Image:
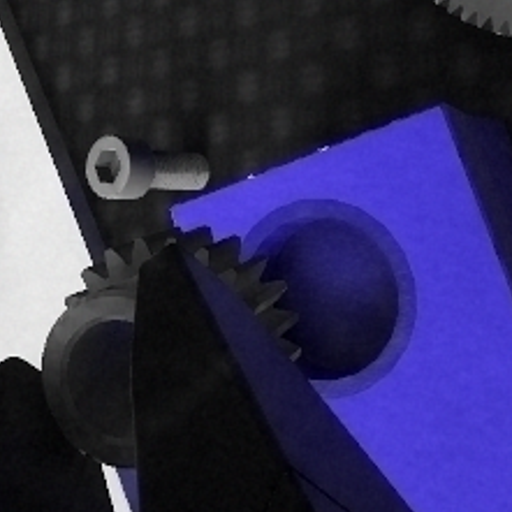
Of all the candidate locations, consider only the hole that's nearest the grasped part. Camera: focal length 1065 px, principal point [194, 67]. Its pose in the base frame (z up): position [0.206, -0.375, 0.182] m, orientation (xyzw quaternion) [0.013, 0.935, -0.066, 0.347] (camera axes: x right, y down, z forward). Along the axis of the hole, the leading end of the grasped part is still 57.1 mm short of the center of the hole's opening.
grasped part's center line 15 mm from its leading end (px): [142, 365]
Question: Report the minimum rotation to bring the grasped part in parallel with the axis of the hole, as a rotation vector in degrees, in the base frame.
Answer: [6, 4, 2]
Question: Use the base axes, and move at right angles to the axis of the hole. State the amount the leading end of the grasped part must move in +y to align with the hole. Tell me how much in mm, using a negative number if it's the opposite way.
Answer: 0.3
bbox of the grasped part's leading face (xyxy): [100, 225, 300, 438]
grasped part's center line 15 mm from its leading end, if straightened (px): [132, 347]
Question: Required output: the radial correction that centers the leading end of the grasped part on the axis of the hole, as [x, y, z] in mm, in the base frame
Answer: [4.2, 0.3, 1.3]
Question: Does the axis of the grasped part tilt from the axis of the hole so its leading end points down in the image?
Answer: no
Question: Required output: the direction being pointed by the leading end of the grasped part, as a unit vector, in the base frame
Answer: [0.35, -0.11, -0.93]
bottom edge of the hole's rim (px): [338, 379]
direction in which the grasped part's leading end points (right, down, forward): [0.34, 0.03, 0.94]
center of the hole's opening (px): [318, 297]
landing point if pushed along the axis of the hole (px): [345, 296]
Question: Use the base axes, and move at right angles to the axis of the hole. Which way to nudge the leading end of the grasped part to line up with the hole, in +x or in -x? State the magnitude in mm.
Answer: 4.2 mm +x
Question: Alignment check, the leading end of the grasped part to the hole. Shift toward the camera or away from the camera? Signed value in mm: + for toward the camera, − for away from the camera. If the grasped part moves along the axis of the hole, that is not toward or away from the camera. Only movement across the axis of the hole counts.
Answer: -4.3
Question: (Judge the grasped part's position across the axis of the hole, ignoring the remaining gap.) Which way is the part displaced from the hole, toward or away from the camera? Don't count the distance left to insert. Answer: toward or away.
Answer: toward
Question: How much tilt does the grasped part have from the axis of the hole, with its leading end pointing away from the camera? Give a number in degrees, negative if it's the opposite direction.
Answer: 2.2
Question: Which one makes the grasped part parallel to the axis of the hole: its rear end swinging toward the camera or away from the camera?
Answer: away
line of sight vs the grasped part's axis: 23.2°
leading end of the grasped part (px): [197, 331]
